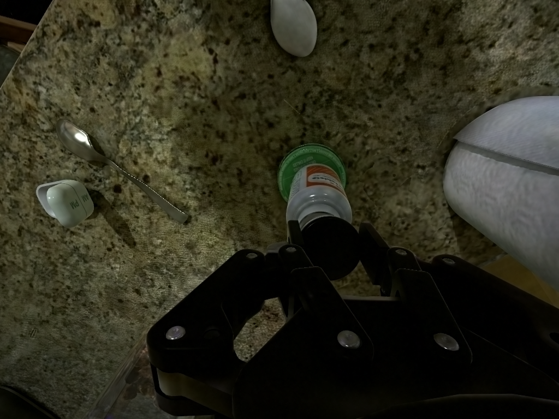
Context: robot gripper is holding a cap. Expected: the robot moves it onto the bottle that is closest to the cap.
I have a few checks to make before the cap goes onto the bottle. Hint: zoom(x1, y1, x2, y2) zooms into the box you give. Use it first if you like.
zoom(280, 180, 380, 280)
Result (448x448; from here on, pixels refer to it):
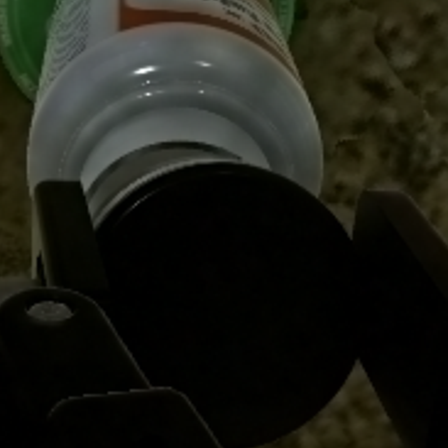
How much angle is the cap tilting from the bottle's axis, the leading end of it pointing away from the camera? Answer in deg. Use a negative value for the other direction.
18.2
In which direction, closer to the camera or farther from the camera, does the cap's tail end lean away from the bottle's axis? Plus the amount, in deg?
closer, 18.2°
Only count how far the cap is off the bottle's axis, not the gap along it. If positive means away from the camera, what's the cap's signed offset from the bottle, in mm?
+4.9 mm
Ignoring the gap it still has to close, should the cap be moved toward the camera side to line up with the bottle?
Yes
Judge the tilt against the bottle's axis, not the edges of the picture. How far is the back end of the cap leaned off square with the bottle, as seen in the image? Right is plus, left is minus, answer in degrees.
8.3°
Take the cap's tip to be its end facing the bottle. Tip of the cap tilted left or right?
Left
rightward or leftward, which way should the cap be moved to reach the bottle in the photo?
leftward
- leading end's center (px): (203, 290)
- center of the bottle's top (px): (178, 236)
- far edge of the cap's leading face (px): (225, 421)
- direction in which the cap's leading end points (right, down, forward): [0.00, -0.06, 1.00]
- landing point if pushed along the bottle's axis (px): (200, 262)
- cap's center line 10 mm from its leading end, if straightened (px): (208, 326)
